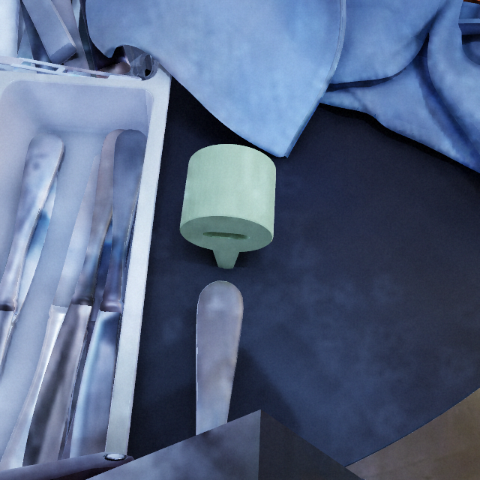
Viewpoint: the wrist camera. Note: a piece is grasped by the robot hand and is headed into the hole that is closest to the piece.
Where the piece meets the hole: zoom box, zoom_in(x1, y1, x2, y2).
zoom_in(100, 190, 340, 430)
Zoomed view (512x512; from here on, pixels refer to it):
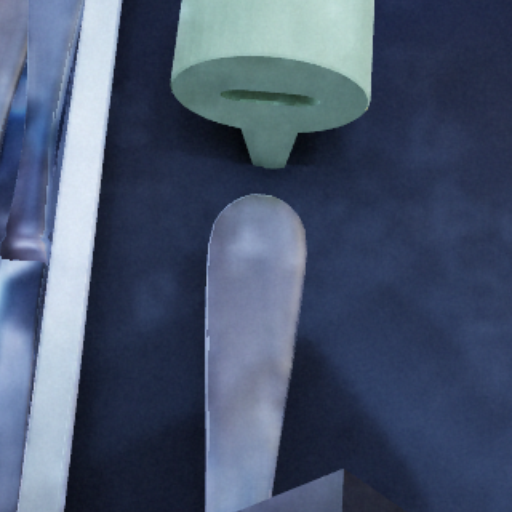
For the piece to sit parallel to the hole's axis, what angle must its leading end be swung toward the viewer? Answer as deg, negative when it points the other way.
6
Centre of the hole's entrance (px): [270, 98]
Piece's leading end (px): [261, 195]
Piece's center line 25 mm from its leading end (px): [252, 306]
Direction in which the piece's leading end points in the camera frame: [0.05, -0.88, 0.47]
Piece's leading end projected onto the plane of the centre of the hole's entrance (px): [270, 100]
